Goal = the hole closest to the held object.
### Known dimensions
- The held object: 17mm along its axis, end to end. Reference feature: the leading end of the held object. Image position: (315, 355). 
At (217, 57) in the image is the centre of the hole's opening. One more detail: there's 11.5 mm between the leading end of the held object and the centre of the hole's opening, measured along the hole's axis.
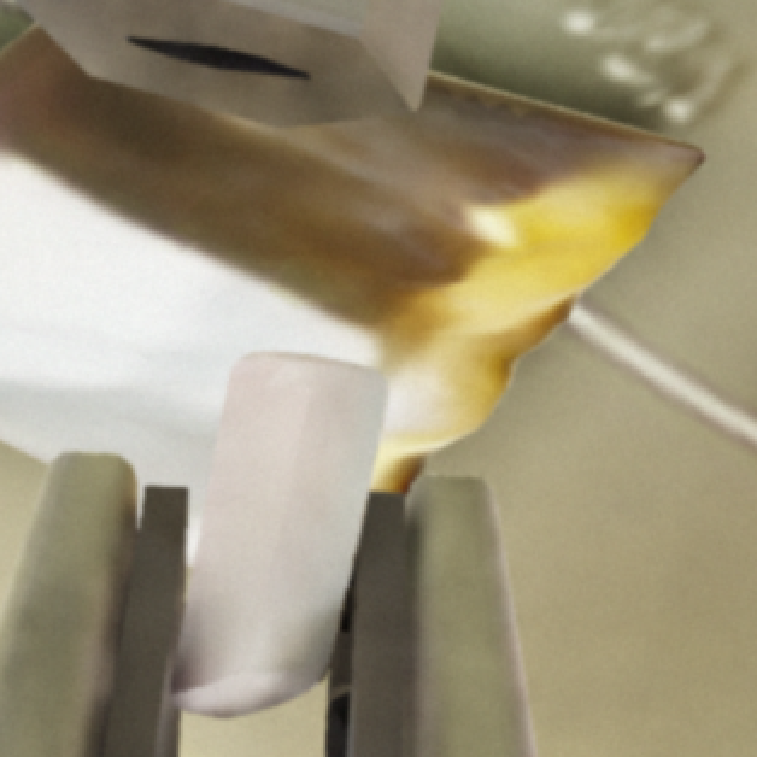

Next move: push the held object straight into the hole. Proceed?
No. Tilt the held object's rear end 4° away from the camera, pivoting on its leading end. Shift the held object 0.0070 m left and 0.0029 m towards the camera. Then guide it straight in.
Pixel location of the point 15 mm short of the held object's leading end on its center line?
(247, 678)
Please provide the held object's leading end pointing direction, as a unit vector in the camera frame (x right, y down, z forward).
[0.18, -0.95, 0.25]
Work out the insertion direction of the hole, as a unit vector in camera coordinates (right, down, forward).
[0.19, -0.96, 0.18]
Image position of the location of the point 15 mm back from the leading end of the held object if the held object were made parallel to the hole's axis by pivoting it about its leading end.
(245, 682)
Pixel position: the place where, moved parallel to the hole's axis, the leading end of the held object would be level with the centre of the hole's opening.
(368, 112)
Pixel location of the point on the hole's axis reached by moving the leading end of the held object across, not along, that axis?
(162, 305)
